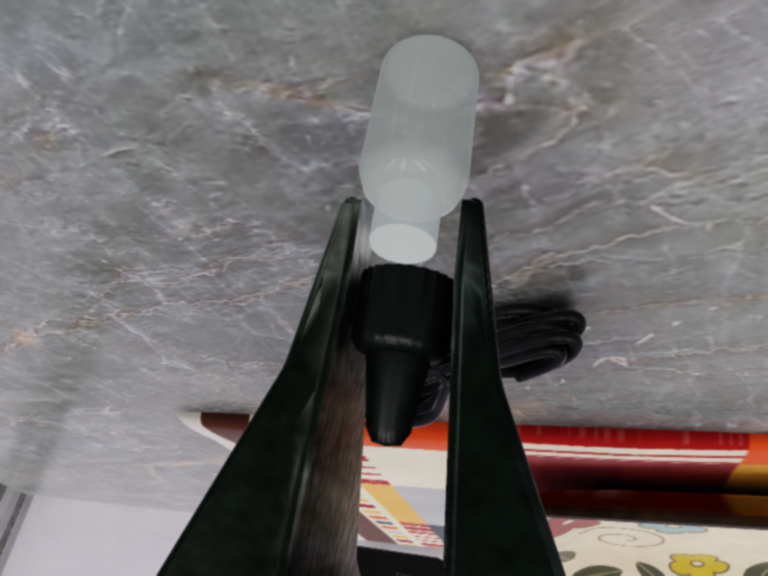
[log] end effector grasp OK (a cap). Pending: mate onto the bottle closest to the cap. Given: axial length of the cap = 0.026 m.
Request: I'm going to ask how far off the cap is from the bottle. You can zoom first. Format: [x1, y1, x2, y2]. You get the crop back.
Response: [230, 70, 670, 510]
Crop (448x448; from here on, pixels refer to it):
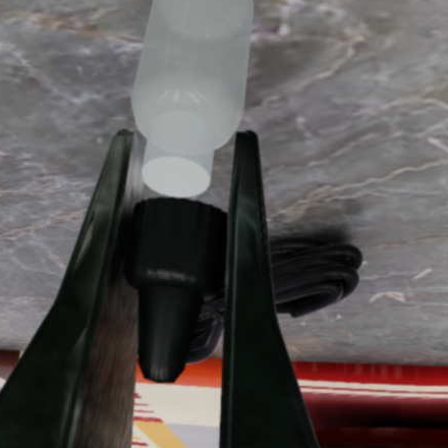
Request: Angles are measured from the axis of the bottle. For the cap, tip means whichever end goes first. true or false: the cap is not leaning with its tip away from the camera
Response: true
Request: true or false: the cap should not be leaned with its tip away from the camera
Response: false
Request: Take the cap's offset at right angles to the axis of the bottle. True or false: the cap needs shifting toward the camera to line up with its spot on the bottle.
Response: False
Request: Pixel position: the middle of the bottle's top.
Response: [175, 178]
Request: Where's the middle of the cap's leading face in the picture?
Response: [182, 214]
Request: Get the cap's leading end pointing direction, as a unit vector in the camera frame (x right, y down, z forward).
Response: [0.14, -0.95, 0.29]
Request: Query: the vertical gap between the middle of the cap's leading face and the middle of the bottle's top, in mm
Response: 9.1 mm
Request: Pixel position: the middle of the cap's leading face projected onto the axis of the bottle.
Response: [168, 223]
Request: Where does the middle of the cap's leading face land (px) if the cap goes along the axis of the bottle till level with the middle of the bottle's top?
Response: [189, 167]
